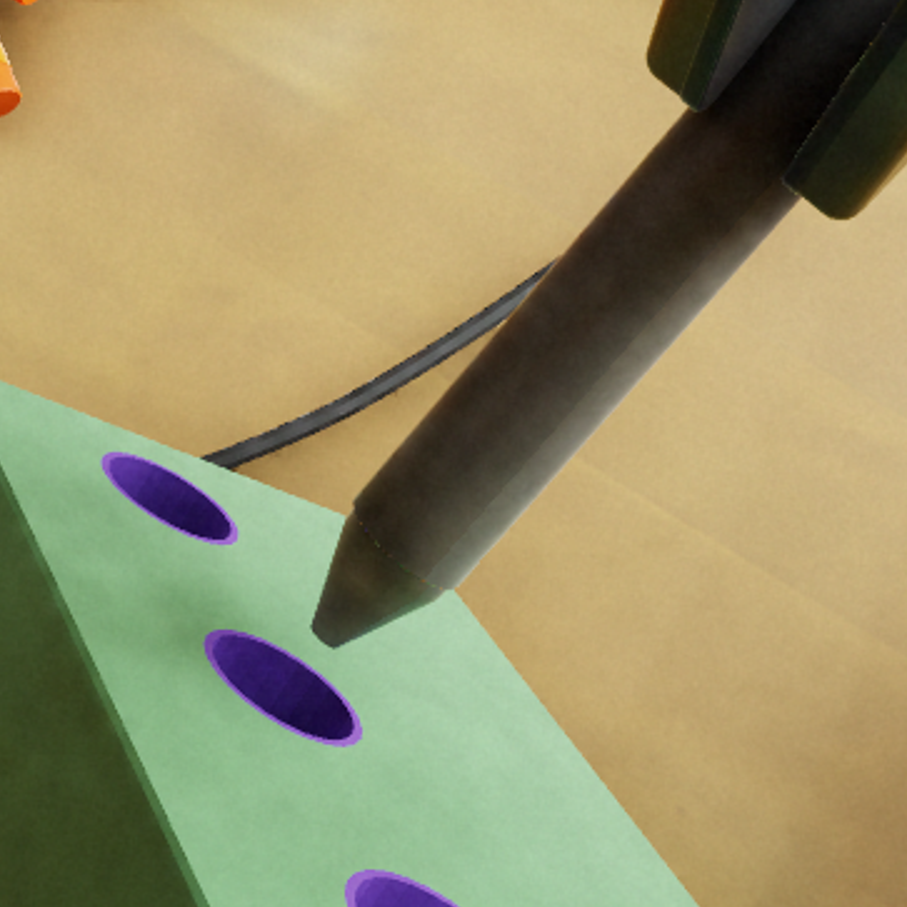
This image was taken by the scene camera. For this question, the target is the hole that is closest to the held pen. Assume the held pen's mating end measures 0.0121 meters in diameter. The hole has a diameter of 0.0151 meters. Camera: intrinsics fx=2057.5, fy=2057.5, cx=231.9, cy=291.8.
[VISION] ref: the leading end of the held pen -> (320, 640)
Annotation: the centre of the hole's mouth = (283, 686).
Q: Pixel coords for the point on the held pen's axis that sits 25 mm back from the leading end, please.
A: (495, 438)
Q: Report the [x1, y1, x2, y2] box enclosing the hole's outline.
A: [211, 635, 354, 740]
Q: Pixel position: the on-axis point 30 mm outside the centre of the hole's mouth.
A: (455, 417)
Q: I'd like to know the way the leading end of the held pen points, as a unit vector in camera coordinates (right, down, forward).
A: [-0.61, 0.75, 0.26]
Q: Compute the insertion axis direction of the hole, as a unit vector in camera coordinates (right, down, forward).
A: [-0.50, 0.84, 0.22]
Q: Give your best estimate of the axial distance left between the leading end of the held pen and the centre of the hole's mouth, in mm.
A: 5.6
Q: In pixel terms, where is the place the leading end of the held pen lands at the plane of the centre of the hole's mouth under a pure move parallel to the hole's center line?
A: (289, 688)
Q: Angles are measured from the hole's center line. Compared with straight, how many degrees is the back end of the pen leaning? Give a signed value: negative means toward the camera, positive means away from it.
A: -2°
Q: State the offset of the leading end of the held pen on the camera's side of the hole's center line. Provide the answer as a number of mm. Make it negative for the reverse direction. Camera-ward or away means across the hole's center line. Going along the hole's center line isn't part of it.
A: -0.4
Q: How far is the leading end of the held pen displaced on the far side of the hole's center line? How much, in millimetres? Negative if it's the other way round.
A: 0.4
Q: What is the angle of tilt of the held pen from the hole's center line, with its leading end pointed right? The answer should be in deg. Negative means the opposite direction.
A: -8
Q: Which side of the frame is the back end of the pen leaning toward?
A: Right
